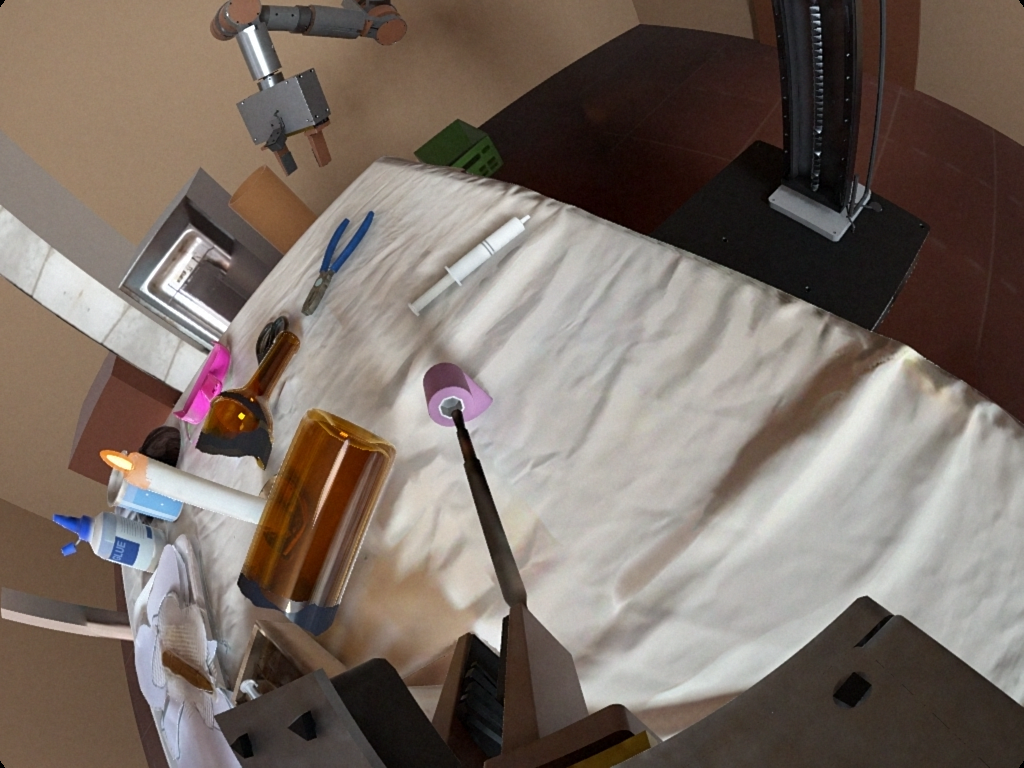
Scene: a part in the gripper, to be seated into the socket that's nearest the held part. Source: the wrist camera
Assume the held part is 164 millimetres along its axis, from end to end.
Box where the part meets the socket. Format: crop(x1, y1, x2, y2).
crop(420, 370, 520, 470)
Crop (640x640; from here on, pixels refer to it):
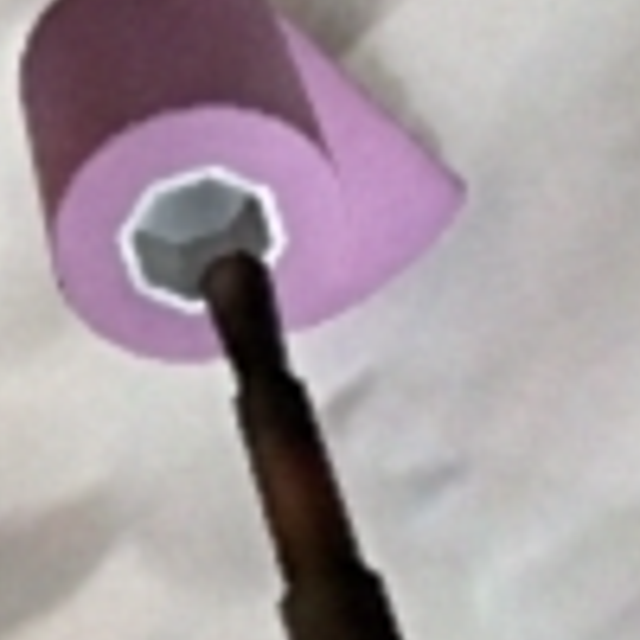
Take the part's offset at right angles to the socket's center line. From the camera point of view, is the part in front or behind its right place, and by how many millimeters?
Behind, 2.3 mm
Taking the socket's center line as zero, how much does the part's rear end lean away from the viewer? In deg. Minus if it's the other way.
0
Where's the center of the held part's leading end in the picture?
x=234, y=277
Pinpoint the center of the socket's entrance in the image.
x=202, y=240
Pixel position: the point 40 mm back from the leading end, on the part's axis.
x=317, y=549
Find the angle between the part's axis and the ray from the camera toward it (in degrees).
34°
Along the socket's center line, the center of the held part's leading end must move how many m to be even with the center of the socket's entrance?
0.0037 m
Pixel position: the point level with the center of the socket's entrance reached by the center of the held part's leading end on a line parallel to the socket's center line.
x=227, y=255
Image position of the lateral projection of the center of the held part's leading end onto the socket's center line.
x=208, y=262
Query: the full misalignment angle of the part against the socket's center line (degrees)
1°
